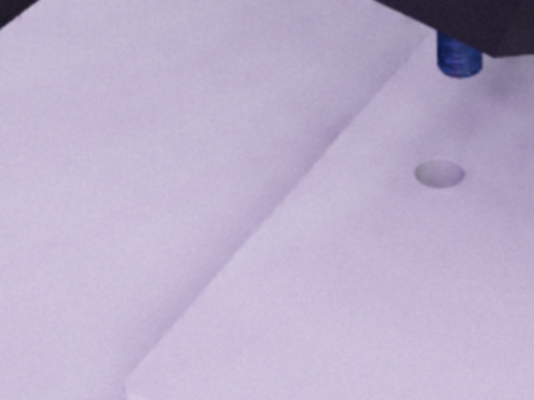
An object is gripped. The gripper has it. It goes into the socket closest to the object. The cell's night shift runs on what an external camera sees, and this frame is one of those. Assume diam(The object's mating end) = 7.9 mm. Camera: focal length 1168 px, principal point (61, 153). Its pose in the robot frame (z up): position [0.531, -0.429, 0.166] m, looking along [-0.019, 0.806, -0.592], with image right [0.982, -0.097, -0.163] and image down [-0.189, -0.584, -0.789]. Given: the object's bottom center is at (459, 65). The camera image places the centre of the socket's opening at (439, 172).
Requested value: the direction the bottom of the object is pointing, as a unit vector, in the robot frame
[0.07, 0.07, -0.99]

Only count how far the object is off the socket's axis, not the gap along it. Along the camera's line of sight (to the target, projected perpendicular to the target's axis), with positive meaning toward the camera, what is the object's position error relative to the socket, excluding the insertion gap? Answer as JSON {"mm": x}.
{"mm": -7.1}

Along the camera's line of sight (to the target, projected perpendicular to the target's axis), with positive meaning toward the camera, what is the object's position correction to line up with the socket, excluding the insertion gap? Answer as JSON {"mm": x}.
{"mm": 7.1}

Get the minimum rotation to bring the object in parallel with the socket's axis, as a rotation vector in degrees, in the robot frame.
[-4, 4, 0]

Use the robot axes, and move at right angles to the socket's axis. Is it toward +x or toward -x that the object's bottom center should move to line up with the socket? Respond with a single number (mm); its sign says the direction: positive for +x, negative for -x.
-5.2

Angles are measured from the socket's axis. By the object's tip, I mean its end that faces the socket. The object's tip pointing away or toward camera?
away

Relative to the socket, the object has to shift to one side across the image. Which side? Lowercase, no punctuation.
left

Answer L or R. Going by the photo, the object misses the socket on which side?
R

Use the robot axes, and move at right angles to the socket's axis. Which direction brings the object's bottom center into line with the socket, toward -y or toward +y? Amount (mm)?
5.5 mm -y

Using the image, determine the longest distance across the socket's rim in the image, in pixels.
48

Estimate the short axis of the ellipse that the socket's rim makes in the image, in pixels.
29

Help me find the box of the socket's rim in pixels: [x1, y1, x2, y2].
[415, 158, 463, 187]

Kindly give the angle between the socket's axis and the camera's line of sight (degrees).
51.3

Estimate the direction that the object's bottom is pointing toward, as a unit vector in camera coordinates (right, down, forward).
[0.23, 0.73, 0.65]

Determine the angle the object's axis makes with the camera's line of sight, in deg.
50.8

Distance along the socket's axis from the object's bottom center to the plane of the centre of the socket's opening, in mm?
19.8 mm

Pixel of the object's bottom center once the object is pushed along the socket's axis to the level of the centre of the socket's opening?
(455, 150)
